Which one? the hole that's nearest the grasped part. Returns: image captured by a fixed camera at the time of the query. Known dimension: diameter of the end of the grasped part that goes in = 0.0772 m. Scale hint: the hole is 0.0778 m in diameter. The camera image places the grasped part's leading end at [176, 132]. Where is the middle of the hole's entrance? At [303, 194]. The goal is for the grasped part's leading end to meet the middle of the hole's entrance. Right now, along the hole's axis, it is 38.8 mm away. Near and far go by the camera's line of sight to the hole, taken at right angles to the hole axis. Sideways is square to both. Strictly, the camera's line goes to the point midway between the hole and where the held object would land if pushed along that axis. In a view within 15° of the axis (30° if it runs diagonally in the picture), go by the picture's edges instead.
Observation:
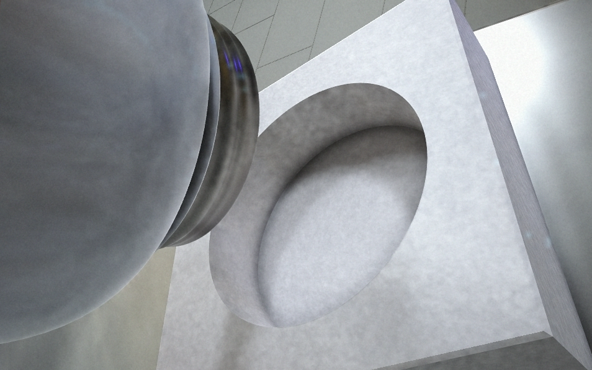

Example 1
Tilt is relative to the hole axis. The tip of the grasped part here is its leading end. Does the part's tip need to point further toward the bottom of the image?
Yes

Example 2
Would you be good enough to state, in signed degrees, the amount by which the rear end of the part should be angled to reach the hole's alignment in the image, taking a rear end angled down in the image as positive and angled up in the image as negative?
-18°

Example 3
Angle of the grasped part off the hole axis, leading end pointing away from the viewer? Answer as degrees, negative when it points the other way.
16

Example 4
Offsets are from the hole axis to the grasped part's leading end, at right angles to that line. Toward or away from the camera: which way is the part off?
Away from the camera

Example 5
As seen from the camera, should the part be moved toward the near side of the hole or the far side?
near

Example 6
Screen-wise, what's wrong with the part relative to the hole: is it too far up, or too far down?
It's too far down on the screen.
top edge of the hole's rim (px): [381, 85]
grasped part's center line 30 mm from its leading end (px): [56, 104]
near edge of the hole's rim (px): [392, 255]
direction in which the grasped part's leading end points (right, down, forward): [0.60, 0.08, 0.79]
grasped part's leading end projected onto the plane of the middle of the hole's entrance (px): [277, 202]
